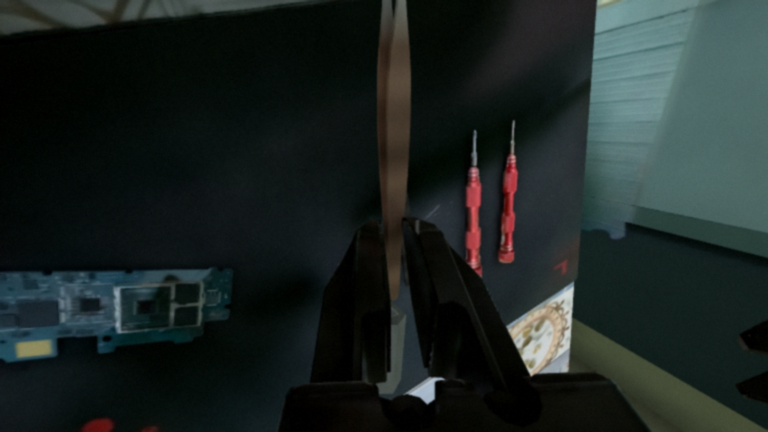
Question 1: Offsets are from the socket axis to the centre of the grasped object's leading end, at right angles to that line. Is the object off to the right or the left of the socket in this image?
The right

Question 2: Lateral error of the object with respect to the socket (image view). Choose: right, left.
Right

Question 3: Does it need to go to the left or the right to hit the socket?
left

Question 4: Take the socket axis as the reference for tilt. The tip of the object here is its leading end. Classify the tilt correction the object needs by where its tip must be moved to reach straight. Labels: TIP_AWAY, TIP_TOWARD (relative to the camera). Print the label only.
TIP_TOWARD

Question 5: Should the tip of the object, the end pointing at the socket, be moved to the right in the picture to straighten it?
No

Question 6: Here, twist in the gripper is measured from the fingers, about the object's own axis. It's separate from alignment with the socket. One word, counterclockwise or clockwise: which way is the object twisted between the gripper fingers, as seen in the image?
counterclockwise

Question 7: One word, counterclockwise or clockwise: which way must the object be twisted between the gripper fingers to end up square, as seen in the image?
clockwise

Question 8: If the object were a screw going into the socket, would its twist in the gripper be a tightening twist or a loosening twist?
It would be a loosening twist of 29 degrees.

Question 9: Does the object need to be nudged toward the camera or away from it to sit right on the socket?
Away from it

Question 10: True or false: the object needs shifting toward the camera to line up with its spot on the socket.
False
